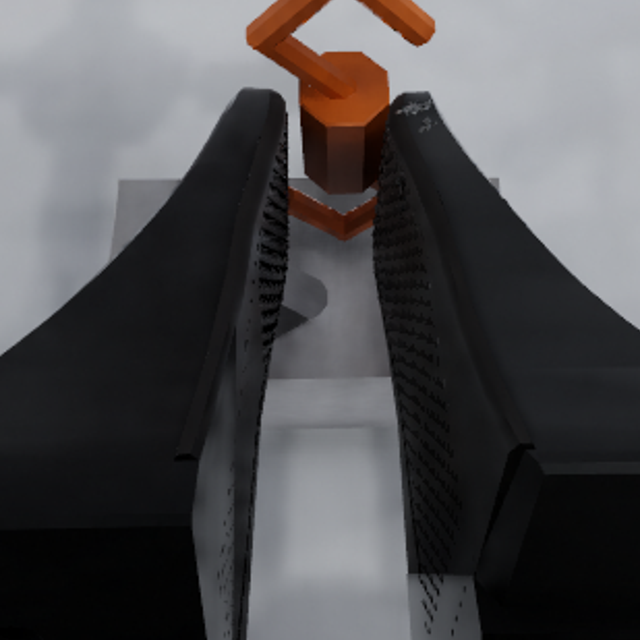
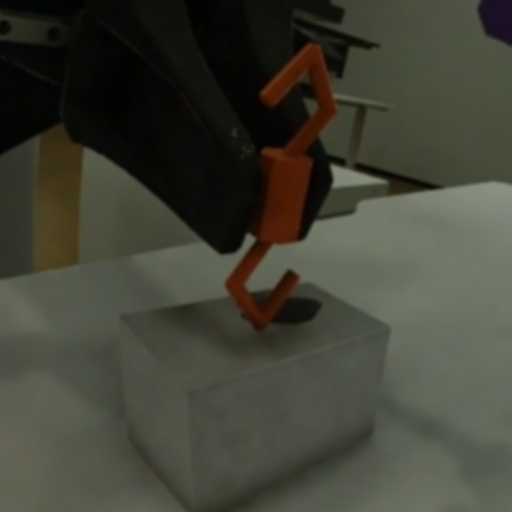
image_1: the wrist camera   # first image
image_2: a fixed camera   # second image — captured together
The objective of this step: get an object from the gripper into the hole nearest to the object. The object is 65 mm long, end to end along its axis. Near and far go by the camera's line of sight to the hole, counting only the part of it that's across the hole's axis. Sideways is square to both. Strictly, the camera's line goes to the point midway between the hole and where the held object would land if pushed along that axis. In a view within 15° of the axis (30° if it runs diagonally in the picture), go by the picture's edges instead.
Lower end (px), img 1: (344, 233)
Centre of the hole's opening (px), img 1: (242, 298)
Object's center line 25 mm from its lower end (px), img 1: (344, 154)
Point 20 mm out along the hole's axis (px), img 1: (227, 252)
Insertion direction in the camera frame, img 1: [-0.07, 0.45, 0.89]
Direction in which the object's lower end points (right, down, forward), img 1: [-0.07, 0.50, 0.86]
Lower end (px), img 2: (258, 328)
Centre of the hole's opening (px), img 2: (283, 309)
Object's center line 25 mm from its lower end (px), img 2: (273, 228)
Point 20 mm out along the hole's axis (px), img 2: (292, 238)
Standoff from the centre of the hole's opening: 2.4 mm
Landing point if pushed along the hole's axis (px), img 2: (258, 337)
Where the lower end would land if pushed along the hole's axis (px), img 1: (344, 238)
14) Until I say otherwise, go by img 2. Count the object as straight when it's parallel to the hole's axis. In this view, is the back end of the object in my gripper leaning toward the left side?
No
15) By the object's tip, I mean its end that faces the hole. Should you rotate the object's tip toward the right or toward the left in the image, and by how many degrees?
Toward the right, 2°
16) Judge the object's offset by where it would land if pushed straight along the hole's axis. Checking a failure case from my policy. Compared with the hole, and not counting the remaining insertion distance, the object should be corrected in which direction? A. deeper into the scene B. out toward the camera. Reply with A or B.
A
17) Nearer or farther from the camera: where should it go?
farther
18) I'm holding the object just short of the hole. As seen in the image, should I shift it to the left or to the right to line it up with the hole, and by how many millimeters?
To the right, 5.7 mm
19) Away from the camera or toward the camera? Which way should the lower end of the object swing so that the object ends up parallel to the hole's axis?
Toward
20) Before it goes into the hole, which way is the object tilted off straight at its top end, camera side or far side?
Camera side
